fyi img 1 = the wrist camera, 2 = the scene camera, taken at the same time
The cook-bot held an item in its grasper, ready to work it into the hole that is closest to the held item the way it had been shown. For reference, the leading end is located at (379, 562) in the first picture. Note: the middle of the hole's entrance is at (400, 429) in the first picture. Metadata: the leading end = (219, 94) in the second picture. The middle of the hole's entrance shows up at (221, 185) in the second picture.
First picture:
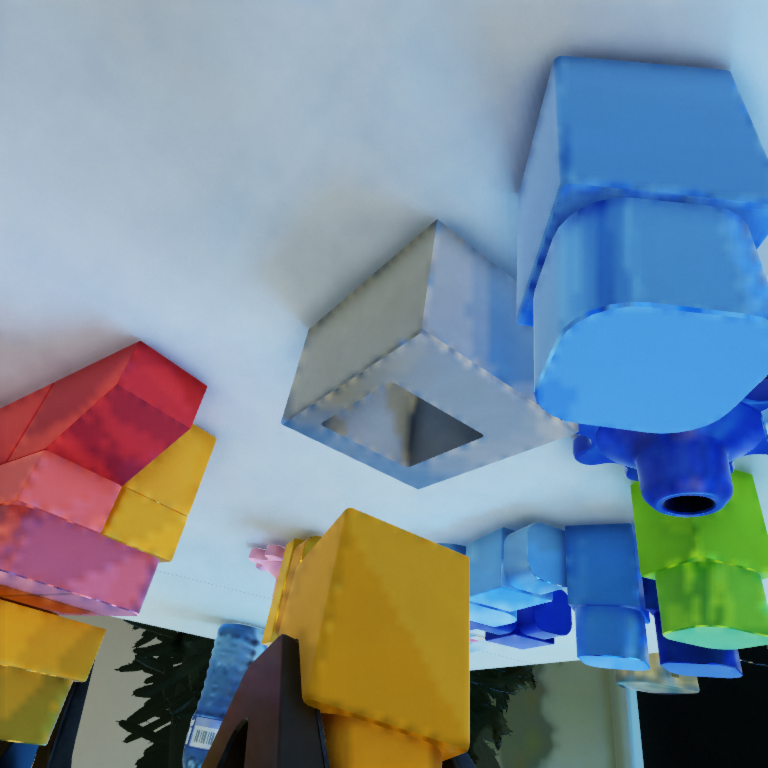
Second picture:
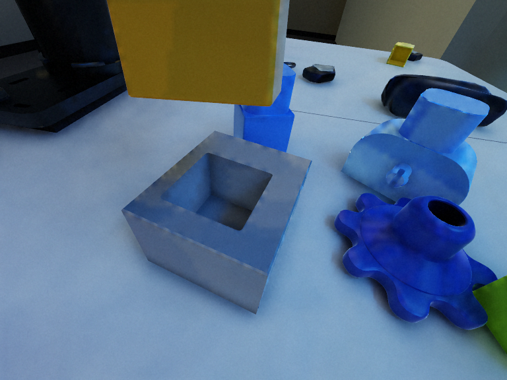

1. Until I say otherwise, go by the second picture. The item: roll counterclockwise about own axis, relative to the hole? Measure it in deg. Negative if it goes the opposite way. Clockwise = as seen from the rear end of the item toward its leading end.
12

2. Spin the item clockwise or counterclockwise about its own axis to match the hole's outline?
Clockwise

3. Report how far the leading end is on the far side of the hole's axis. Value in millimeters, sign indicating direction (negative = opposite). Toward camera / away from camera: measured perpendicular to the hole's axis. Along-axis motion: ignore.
-1.9

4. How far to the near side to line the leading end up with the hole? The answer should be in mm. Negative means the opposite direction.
-1.9

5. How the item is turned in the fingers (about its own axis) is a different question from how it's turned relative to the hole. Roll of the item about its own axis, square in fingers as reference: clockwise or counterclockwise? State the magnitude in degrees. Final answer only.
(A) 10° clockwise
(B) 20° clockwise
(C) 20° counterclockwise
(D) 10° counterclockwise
D

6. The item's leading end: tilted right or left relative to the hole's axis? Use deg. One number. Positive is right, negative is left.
1

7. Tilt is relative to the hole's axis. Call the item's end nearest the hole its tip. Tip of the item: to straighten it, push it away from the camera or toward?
Away
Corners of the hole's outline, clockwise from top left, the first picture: (319, 424), (390, 381), (485, 435), (407, 467)
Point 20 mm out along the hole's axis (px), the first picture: (389, 499)
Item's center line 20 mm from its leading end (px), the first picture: (366, 649)
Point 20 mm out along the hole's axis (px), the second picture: (219, 139)
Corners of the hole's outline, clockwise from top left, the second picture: (158, 197), (207, 152), (273, 174), (240, 231)
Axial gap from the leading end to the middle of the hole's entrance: 34.9 mm
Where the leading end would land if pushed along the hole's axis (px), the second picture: (221, 188)
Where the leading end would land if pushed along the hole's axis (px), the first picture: (399, 433)
